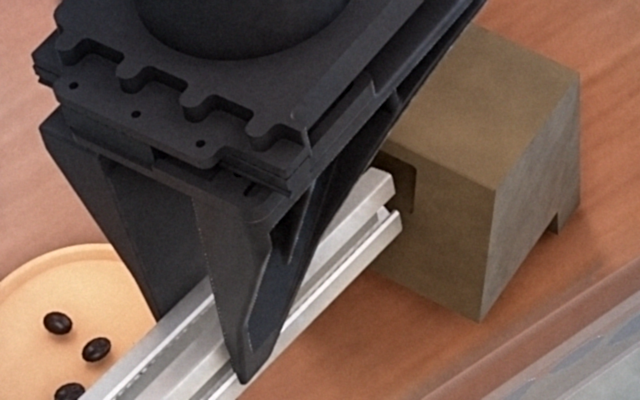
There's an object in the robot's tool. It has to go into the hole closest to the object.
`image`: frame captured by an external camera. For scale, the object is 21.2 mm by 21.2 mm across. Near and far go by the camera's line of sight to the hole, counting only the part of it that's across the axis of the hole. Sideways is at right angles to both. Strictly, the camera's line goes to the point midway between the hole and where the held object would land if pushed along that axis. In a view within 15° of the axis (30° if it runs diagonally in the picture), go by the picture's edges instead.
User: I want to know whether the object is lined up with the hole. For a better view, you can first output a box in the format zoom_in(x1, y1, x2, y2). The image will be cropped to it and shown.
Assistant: zoom_in(250, 90, 450, 290)
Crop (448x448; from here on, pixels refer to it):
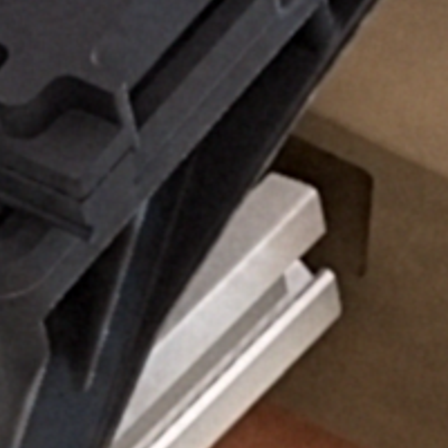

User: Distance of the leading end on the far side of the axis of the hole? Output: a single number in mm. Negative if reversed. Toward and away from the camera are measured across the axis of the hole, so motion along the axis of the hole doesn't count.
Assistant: 0

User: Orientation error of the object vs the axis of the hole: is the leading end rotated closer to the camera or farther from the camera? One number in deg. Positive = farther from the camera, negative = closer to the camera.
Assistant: 2

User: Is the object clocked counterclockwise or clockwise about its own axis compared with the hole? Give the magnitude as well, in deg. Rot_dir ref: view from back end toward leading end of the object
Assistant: counterclockwise, 17°

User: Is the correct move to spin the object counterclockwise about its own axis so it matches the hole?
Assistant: no

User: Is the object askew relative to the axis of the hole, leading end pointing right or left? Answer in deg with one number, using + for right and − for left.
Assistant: 7

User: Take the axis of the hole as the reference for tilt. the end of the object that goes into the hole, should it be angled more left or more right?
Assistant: left

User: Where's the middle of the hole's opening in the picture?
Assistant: (293, 190)

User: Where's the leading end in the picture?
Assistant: (262, 229)

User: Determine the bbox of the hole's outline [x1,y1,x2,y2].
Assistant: [214, 98, 374, 280]

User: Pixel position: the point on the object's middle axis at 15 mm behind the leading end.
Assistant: (190, 300)

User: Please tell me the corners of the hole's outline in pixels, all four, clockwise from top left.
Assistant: (220, 98), (374, 174), (365, 280), (214, 205)

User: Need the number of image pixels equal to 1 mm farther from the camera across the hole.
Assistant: 4.3

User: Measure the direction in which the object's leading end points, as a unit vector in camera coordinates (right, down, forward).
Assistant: [0.60, -0.59, 0.54]

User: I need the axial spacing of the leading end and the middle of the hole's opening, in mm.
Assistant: 8 mm

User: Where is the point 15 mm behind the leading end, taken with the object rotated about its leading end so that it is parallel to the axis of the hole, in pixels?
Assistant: (200, 311)

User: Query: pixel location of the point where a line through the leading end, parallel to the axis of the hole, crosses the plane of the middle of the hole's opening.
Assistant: (292, 189)

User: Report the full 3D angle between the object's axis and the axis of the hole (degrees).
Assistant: 7°
